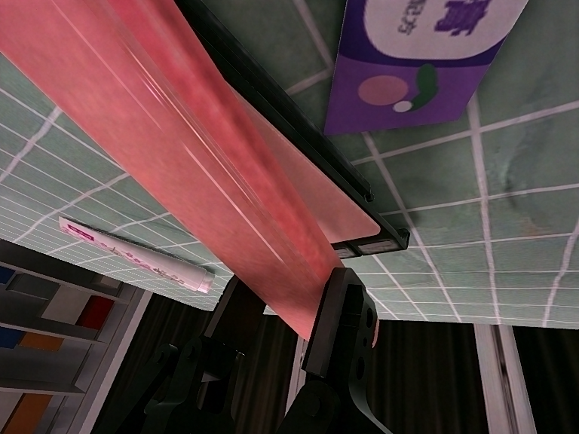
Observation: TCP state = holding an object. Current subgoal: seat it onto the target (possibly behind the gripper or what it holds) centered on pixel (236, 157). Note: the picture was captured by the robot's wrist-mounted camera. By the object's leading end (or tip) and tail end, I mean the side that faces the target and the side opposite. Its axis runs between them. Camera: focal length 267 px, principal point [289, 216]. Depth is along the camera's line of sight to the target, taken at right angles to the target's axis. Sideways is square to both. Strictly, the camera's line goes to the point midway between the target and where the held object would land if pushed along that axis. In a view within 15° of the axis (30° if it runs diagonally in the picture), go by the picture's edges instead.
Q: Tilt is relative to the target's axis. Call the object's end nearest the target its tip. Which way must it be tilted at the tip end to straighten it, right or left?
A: left
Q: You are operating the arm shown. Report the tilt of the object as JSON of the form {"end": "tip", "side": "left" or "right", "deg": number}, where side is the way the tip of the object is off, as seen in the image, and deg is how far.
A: {"end": "tip", "side": "right", "deg": 13}
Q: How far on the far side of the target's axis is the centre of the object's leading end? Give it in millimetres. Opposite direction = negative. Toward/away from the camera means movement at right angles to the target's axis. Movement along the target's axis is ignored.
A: -11.0
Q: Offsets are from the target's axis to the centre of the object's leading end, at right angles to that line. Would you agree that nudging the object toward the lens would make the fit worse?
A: Yes
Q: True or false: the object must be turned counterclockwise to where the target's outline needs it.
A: True
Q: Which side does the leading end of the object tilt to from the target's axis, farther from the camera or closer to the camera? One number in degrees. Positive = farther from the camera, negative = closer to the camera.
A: 3
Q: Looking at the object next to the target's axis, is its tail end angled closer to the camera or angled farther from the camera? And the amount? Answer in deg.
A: closer, 3°
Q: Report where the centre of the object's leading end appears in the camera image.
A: [245, 196]
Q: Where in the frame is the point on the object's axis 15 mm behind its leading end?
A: [225, 227]
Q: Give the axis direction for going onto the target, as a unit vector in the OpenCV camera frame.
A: [0.19, -0.85, 0.49]
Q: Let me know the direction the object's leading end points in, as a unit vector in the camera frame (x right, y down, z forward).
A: [0.37, -0.73, 0.58]
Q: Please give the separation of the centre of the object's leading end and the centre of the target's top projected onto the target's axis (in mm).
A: 23.8 mm
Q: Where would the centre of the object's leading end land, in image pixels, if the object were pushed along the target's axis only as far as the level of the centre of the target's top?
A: [261, 149]
